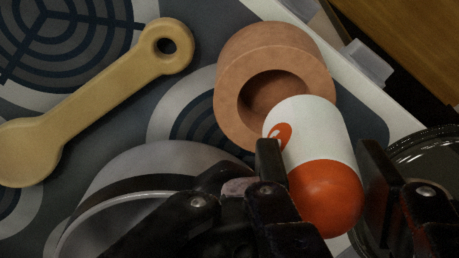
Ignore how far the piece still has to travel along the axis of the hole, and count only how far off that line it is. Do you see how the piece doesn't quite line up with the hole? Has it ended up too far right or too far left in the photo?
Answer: It's ended up too far right.
